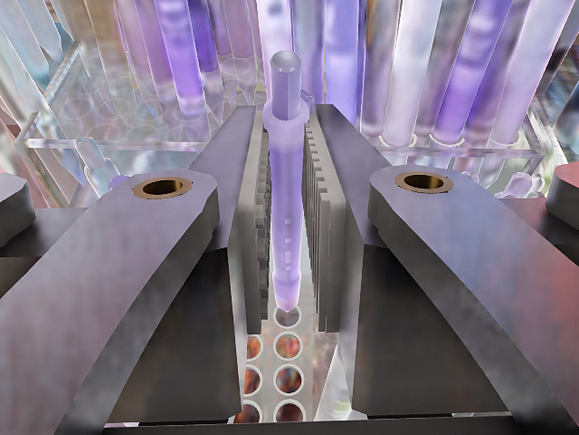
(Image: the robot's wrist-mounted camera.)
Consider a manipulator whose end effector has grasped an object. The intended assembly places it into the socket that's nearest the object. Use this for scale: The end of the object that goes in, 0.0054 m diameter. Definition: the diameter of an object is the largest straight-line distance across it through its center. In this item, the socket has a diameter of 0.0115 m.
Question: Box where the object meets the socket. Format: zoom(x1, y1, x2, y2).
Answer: zoom(230, 270, 330, 370)
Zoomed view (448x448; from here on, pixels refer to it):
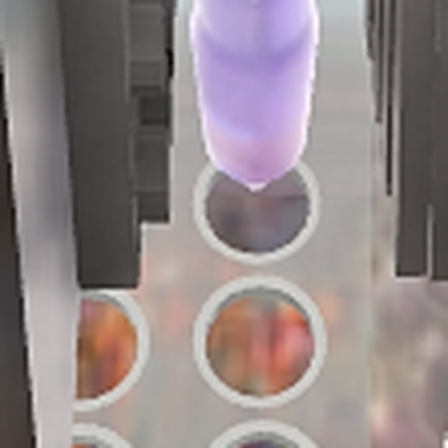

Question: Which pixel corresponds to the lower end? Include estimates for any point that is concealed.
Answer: (255, 184)

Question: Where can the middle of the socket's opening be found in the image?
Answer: (256, 201)

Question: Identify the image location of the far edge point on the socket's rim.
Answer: (257, 151)

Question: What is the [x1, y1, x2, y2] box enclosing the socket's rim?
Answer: [203, 151, 310, 253]

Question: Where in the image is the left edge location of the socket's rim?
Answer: (203, 201)

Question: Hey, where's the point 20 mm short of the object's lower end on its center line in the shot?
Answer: (254, 118)

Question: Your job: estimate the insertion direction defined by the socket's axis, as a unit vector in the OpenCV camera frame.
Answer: [-0.01, 0.59, 0.81]

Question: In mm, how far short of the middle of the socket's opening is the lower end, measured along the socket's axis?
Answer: 1.1 mm

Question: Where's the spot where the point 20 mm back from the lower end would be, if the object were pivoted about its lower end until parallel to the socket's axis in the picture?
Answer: (255, 100)

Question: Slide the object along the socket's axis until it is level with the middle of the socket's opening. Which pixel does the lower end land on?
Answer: (255, 188)

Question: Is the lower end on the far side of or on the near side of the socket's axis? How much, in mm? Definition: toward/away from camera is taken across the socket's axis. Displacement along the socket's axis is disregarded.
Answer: Far side, 1.5 mm

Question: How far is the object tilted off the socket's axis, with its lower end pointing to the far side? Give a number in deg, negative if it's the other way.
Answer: 6

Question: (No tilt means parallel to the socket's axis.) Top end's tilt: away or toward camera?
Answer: toward

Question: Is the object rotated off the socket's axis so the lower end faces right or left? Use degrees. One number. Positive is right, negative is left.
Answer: 0

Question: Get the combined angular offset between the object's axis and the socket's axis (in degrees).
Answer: 6°
